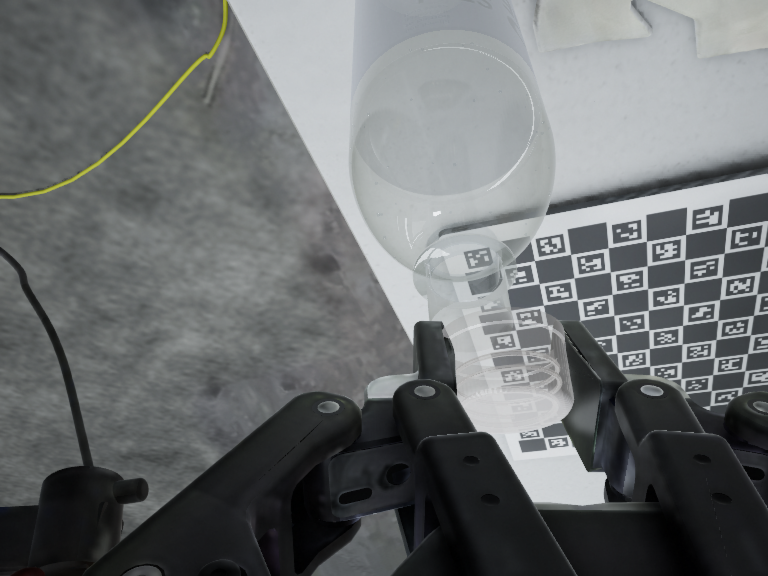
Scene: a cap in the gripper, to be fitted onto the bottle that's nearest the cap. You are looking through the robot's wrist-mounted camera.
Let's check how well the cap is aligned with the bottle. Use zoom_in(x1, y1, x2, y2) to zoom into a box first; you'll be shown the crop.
zoom_in(300, 30, 710, 440)
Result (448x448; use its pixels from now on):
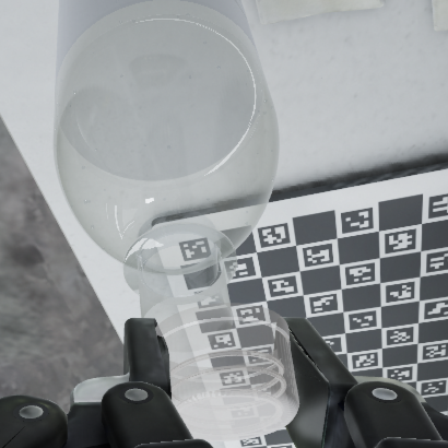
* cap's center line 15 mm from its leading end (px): (225, 399)

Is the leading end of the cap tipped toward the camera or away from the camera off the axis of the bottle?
toward

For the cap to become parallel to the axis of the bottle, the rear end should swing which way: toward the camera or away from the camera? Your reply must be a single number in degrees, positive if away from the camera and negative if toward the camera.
-10.3
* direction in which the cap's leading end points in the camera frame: [0.00, -0.85, 0.53]
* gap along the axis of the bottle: 34 mm
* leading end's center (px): (218, 337)
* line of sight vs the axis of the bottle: 46.9°

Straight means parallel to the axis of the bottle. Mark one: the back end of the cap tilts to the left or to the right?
left

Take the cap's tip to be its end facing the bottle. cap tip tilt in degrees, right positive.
2.4
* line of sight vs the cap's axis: 62.6°
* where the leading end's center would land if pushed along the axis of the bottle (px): (201, 233)

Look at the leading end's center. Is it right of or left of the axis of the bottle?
right
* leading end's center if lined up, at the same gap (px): (193, 374)

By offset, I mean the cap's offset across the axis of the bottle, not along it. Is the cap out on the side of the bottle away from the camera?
No

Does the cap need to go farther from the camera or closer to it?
Farther from the camera, by 13 mm.
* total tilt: 10.6°
